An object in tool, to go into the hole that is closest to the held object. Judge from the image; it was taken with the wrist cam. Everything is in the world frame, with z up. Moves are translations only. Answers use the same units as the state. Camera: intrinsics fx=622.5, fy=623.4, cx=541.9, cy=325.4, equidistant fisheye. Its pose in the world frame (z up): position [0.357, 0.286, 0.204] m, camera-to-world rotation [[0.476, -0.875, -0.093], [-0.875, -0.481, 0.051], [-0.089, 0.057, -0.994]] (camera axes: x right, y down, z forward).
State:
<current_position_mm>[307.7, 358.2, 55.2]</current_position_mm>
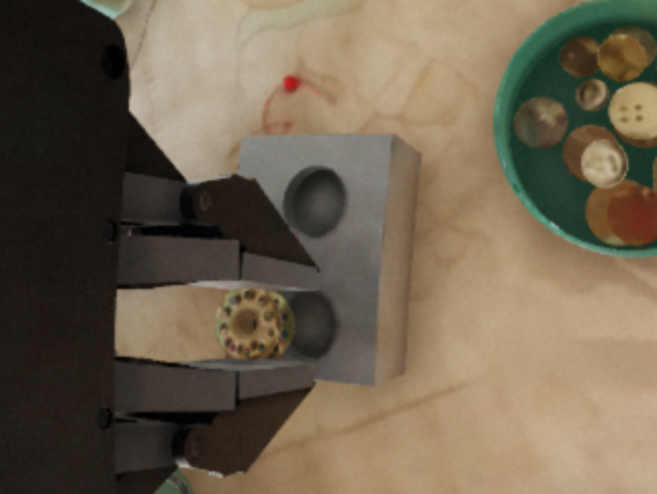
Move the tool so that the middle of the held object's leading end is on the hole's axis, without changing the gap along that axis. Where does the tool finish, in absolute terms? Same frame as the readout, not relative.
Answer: [309.8, 353.3, 55.2]
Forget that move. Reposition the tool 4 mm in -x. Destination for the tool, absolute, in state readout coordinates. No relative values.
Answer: [303.7, 358.2, 55.2]
